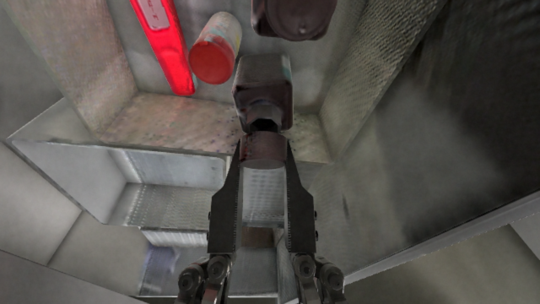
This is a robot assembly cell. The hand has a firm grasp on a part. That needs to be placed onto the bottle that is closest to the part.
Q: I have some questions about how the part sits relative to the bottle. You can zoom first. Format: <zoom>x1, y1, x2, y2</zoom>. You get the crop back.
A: <zoom>230, 100, 330, 200</zoom>
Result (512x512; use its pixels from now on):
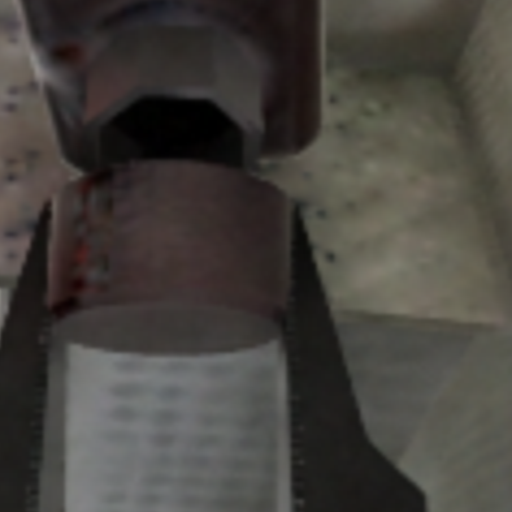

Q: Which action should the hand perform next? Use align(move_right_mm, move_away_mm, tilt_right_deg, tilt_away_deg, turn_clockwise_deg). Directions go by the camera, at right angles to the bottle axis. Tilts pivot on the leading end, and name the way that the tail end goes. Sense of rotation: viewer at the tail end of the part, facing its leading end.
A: align(-0.2, -0.1, 1, -25, 0)
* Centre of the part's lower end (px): [173, 204]
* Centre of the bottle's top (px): [172, 156]
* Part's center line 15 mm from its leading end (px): [170, 331]
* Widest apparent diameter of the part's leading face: 239 px
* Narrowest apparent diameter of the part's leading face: 84 px
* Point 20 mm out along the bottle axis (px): [171, 281]
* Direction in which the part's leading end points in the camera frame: [0.01, -0.96, 0.29]
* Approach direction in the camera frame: [-0.01, -0.75, 0.67]
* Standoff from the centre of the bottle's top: 8.2 mm
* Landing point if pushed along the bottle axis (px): [173, 156]
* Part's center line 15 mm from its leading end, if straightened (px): [172, 304]
